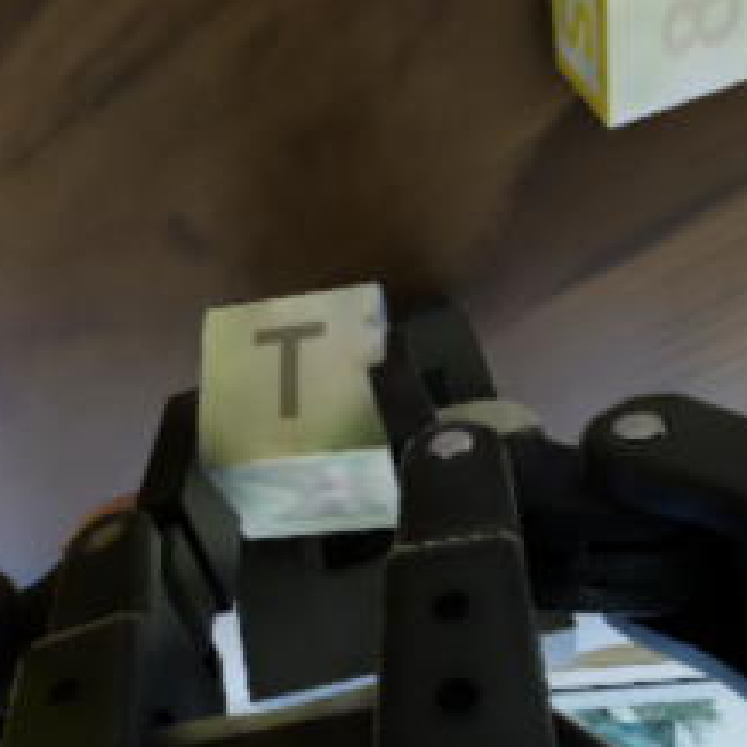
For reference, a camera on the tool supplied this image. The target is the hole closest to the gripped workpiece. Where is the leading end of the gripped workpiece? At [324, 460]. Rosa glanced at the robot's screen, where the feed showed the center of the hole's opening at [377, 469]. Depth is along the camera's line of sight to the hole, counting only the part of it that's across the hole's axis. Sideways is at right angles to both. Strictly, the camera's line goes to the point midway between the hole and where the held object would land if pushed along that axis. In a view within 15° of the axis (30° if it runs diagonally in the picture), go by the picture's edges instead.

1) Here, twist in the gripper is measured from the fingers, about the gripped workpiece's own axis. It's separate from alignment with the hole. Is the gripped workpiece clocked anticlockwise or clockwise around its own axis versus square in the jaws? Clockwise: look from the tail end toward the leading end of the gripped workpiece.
clockwise

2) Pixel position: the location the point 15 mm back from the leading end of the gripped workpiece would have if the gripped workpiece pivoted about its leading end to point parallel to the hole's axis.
[300, 423]

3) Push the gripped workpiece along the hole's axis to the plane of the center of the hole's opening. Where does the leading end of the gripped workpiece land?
[332, 472]

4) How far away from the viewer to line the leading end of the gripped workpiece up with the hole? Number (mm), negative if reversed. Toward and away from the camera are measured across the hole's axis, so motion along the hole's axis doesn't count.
-4.2

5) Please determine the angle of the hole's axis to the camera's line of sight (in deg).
27

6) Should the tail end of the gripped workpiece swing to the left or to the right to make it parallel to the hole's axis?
left

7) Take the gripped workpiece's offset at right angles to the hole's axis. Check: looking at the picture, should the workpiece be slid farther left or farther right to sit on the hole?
Farther right

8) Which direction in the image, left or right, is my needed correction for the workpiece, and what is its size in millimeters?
Right, 7.9 mm

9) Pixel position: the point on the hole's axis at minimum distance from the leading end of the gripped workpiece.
[370, 455]

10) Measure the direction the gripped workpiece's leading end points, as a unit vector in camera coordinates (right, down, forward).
[0.25, 0.43, 0.87]

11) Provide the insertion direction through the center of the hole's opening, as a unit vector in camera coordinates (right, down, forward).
[0.33, 0.39, 0.86]

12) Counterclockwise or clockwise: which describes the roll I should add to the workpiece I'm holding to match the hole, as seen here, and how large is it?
Counterclockwise, 10°.

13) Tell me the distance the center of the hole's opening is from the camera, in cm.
14.6 cm

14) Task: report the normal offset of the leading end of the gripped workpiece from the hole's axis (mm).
8.9
